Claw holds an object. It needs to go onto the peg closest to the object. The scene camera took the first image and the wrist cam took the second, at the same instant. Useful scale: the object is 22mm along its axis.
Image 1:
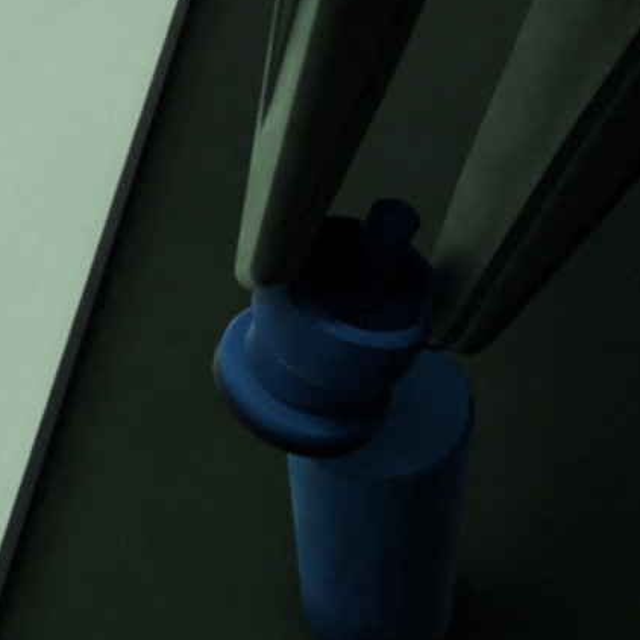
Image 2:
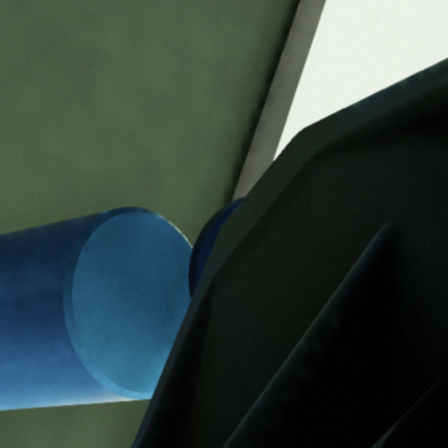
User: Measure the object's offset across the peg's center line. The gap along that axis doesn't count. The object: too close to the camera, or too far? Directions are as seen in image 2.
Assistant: Too far
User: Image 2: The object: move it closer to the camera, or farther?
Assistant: Closer
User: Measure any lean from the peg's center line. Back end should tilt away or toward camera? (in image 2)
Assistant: away
